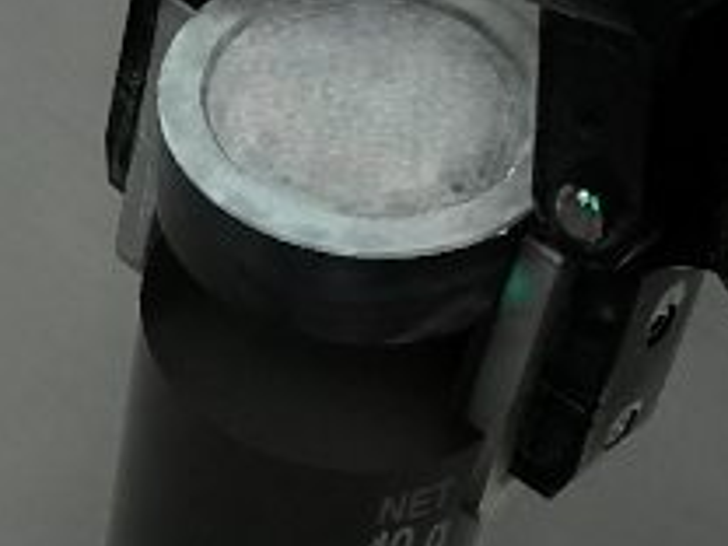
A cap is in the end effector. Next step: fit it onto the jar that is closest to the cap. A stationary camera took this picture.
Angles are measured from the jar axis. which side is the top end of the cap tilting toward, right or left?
left

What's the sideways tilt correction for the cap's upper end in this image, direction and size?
Right, 5°

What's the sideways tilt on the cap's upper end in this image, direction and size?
Left, 5°

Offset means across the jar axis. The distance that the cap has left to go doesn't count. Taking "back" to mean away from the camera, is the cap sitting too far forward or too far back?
too far back
